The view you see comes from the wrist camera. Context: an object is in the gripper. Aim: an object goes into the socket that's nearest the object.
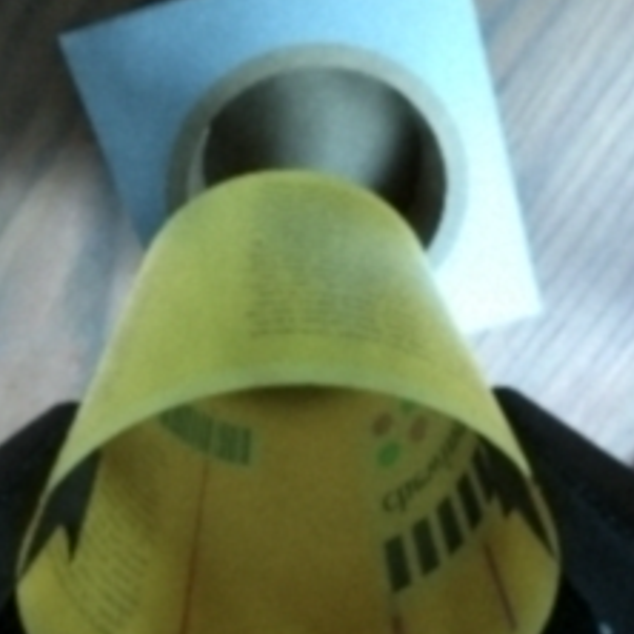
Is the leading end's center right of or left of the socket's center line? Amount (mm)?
8.0 mm left
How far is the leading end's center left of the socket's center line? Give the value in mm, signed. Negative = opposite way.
+8.0
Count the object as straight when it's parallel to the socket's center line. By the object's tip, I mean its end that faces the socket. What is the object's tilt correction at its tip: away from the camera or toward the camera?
The tip needs 6° away from the camera.
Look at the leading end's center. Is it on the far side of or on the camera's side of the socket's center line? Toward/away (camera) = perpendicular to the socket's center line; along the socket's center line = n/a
Far side
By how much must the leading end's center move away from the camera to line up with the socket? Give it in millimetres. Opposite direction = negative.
-12.5
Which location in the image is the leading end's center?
[284, 290]
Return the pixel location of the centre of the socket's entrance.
[318, 194]
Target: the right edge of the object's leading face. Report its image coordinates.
[414, 279]
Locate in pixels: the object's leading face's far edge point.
[295, 397]
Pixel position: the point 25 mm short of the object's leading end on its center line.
[286, 371]
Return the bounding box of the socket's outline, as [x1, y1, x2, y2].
[187, 65, 447, 311]
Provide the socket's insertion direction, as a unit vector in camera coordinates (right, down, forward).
[-0.03, -0.28, 0.96]
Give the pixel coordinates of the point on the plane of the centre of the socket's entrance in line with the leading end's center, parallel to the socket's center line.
[284, 254]
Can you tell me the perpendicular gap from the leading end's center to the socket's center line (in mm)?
14.8
